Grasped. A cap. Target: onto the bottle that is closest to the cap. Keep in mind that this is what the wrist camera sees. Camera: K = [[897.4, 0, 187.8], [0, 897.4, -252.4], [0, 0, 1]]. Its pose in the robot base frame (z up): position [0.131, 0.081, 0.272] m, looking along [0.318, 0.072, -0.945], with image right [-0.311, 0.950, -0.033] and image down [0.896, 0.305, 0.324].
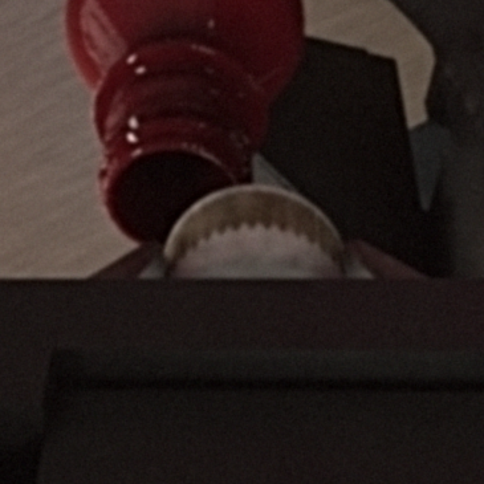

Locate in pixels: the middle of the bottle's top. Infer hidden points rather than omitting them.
(174, 200)
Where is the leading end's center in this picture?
(254, 269)
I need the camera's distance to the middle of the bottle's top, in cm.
17.1 cm
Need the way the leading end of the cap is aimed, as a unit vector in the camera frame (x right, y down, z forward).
[0.03, -0.12, 0.99]
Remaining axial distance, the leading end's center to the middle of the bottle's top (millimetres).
6.8 mm
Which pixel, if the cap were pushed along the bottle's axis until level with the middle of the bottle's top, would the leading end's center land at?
(252, 234)
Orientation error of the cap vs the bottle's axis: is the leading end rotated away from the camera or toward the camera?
away
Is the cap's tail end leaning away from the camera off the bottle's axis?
no
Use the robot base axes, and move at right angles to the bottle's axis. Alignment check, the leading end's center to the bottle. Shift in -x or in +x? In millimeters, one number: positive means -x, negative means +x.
+2.6
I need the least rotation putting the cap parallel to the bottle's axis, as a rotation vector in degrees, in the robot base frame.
[-4, 12, 0]
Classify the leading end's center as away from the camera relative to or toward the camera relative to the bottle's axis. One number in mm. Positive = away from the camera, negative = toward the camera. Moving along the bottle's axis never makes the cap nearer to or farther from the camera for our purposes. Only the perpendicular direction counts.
+7.2
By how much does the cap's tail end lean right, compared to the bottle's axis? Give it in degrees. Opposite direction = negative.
0
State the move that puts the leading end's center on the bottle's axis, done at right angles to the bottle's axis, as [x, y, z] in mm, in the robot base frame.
[-2.6, -15.0, 0.0]
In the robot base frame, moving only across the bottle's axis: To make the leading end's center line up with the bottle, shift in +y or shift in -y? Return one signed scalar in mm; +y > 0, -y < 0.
-15.0
